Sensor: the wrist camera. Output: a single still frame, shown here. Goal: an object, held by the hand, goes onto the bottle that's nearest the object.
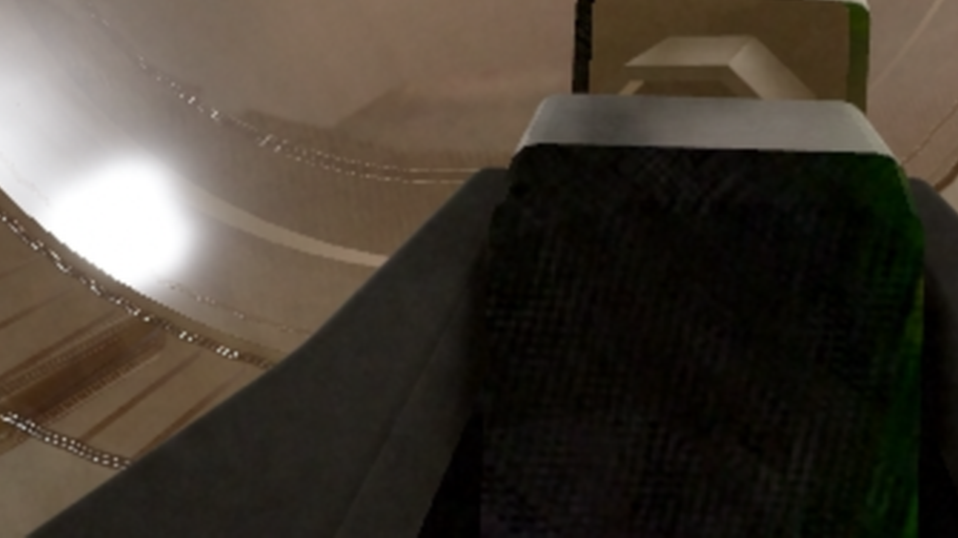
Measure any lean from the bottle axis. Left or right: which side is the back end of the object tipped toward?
Right
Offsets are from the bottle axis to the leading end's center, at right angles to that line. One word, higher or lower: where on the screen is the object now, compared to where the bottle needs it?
lower
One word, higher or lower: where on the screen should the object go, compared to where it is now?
higher
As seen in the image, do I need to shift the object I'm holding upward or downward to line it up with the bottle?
upward
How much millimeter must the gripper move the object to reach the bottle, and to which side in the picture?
2 mm to the left
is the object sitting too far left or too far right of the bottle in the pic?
too far right
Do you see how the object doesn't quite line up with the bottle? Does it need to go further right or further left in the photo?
It needs to go further left.
